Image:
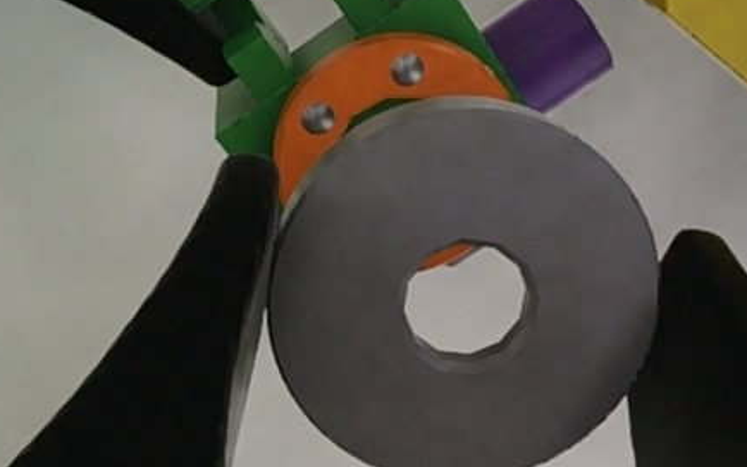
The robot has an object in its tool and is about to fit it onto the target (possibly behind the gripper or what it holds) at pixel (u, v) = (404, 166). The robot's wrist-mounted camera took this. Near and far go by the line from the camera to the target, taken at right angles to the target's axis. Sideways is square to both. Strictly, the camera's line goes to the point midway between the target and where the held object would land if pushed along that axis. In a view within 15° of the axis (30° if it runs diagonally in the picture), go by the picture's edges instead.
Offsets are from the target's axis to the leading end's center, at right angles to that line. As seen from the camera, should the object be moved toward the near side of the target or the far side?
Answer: near
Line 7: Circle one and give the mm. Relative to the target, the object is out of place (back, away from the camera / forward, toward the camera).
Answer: Back, away from the camera, 2.1 mm
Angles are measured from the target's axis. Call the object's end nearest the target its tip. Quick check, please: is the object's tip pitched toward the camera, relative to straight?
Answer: No
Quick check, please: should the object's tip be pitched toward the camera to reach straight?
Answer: Yes
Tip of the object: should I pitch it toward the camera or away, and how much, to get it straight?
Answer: Toward, 10.3°
